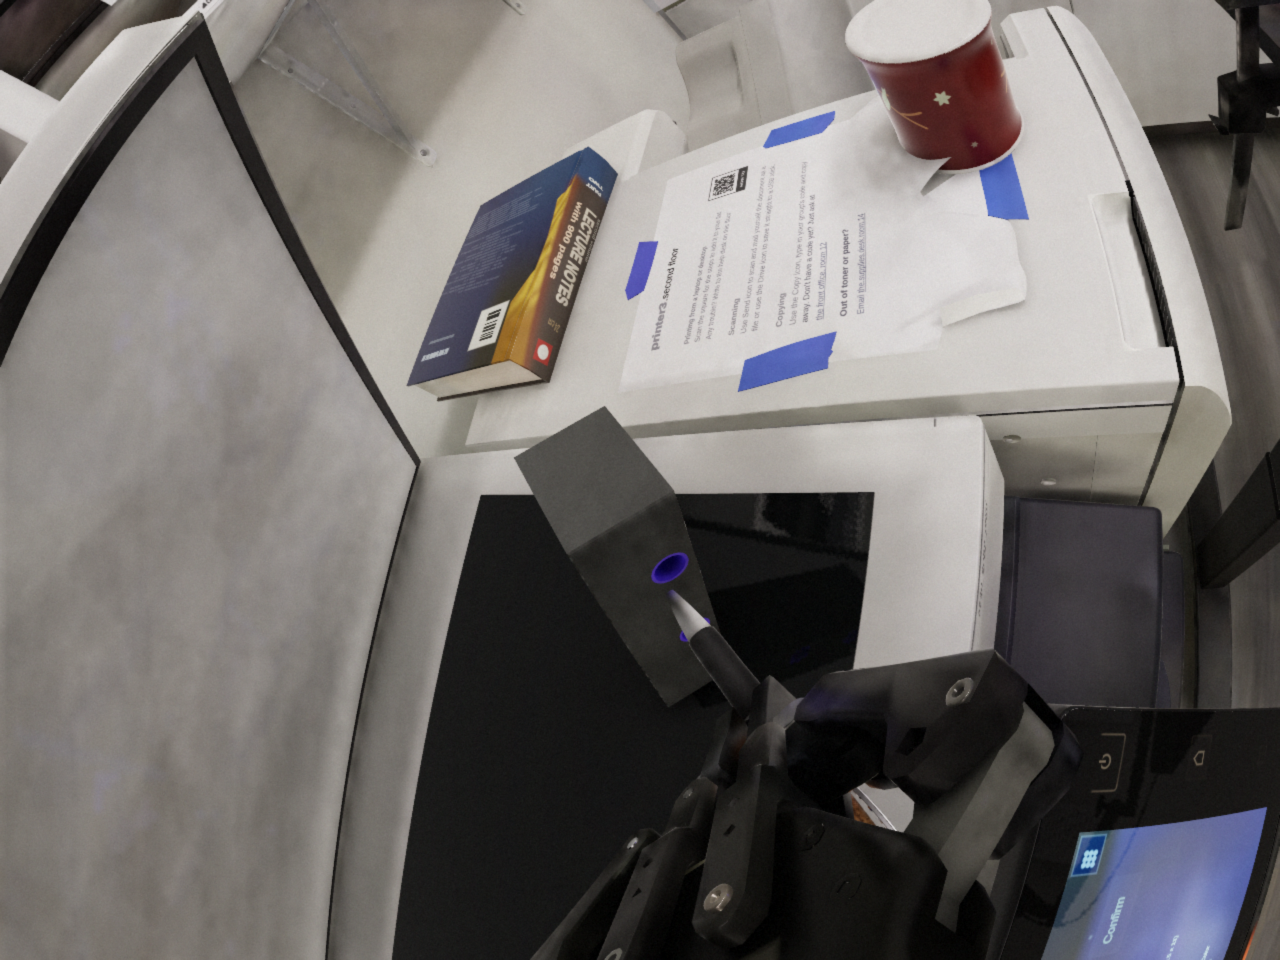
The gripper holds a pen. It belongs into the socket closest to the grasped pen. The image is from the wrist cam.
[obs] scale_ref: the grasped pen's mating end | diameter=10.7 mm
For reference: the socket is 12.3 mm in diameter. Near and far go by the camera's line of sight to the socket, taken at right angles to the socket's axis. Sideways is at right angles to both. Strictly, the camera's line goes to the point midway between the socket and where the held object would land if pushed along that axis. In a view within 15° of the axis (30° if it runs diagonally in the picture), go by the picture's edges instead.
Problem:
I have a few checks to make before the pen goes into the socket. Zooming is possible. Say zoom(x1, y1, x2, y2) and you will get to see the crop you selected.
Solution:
zoom(610, 550, 770, 710)
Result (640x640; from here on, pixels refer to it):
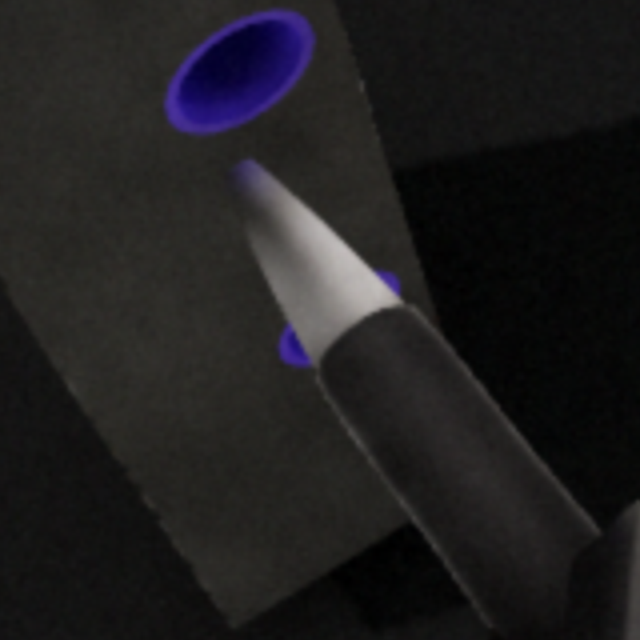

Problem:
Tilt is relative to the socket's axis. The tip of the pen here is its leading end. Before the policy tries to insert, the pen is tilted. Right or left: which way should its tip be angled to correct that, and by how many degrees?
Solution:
Right, 2 degrees

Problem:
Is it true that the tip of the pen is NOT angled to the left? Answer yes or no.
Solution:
no

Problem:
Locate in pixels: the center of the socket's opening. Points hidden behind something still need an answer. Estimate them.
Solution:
x=240, y=73

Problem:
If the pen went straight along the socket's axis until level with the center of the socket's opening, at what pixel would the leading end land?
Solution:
x=201, y=119

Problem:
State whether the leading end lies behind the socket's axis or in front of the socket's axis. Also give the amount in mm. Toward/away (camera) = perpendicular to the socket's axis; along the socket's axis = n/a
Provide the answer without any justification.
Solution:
2.4 mm behind

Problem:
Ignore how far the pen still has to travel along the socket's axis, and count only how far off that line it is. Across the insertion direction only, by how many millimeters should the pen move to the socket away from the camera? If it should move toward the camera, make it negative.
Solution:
-2.4 mm

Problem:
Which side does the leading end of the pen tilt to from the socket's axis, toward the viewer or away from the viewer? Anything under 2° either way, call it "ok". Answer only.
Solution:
toward

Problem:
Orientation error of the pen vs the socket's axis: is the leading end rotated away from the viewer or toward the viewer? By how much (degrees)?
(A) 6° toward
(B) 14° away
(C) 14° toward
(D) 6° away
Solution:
A

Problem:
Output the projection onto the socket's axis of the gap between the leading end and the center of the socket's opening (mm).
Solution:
6.6

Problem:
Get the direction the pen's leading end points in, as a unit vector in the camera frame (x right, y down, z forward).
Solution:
[-0.51, -0.63, 0.58]
